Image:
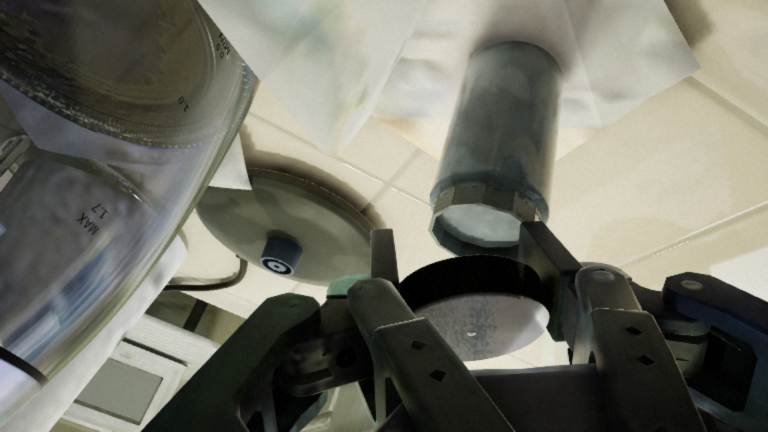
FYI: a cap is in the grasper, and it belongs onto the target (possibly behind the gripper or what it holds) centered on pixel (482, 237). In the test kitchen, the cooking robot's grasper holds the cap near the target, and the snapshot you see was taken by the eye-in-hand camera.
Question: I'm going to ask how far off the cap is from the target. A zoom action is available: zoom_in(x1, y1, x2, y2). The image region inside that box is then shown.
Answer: zoom_in(300, 30, 630, 360)
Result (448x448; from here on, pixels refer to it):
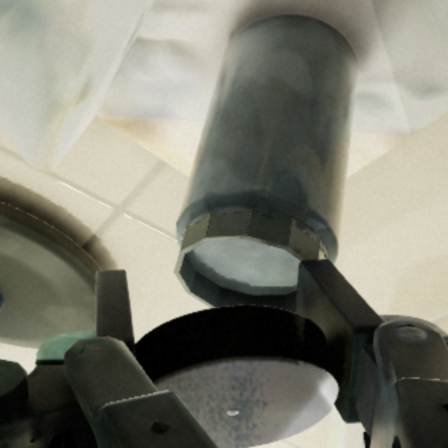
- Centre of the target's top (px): (247, 281)
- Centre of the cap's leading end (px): (225, 359)
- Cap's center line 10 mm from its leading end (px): (231, 401)
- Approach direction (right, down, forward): [0.26, -0.80, 0.54]
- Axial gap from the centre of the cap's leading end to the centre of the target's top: 28.4 mm
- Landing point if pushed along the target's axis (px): (245, 256)
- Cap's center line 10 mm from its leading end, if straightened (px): (216, 401)
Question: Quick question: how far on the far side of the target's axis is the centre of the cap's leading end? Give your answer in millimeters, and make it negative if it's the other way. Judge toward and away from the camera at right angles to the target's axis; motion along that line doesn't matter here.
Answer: -10.7
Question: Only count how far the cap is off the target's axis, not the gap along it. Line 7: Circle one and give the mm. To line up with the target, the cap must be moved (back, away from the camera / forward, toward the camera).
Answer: Back, away from the camera, 10.7 mm
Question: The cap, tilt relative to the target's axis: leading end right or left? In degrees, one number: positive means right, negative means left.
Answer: -18
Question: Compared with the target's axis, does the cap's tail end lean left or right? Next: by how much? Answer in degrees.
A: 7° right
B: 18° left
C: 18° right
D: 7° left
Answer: C
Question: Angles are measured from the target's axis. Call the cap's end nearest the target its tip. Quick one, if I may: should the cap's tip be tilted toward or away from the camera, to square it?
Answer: Toward
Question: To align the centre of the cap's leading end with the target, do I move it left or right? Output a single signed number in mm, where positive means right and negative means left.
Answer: 1.6
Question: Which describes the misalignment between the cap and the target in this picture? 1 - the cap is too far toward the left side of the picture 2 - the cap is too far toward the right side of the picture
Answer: 1
